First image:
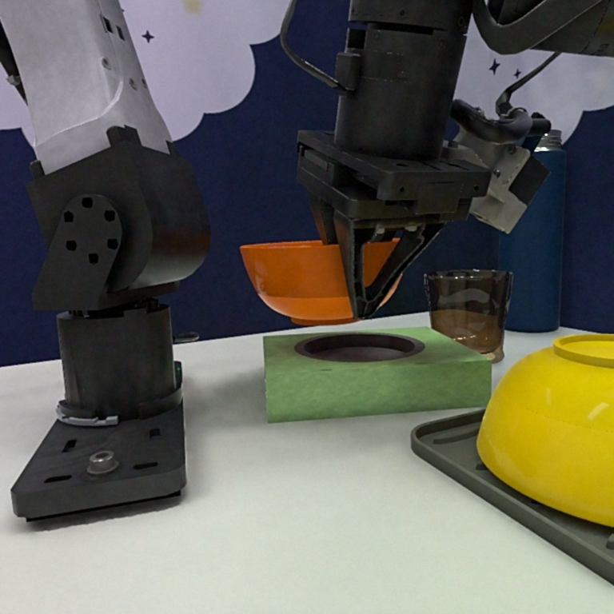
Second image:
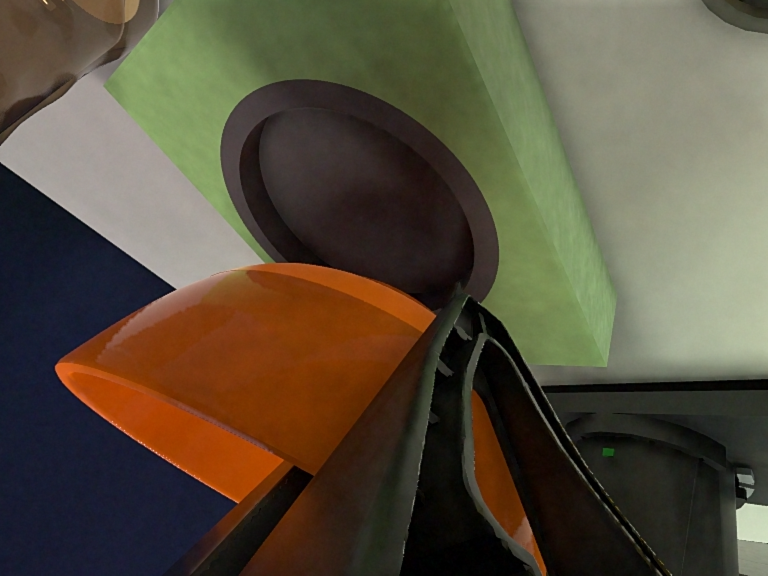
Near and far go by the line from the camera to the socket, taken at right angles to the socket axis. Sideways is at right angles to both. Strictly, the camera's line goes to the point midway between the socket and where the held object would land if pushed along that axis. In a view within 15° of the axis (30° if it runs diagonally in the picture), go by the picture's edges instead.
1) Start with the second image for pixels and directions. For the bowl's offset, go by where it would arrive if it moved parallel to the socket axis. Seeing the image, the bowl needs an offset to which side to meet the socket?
The left
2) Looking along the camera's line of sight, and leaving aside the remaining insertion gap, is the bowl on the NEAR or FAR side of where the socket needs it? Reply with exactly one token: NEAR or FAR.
FAR
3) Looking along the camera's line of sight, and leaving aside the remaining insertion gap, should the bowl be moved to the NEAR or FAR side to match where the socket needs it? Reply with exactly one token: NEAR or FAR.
NEAR
